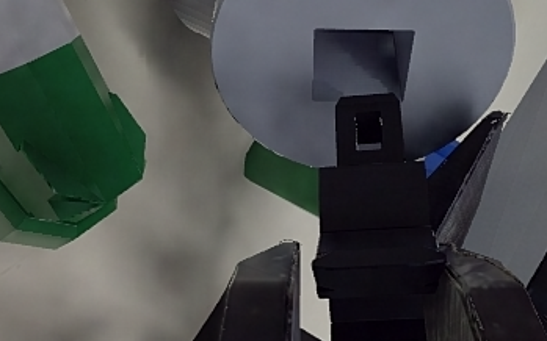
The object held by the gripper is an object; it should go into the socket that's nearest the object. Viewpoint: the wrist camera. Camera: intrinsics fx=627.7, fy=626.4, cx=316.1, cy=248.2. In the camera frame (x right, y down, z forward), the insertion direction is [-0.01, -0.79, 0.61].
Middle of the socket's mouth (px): [361, 67]
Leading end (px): [367, 107]
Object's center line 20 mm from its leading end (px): [372, 196]
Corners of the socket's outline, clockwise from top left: [313, 28], [415, 30], [403, 102], [312, 101]
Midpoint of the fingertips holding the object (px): [368, 232]
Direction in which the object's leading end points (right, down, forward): [-0.01, -0.90, 0.44]
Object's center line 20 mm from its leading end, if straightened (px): [373, 182]
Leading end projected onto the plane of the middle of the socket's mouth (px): [364, 75]
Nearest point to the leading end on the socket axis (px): [363, 99]
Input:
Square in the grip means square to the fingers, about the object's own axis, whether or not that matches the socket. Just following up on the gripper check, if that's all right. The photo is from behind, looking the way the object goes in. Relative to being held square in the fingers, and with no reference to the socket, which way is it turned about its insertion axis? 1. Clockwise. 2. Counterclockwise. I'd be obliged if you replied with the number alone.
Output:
2
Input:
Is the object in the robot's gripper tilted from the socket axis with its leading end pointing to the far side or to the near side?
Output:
Near side
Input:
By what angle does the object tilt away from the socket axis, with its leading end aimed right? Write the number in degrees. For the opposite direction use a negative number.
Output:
1
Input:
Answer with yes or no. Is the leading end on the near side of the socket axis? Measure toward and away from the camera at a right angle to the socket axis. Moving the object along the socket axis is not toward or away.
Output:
No
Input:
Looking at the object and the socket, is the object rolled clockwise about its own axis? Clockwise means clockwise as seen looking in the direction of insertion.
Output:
No
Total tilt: 11°
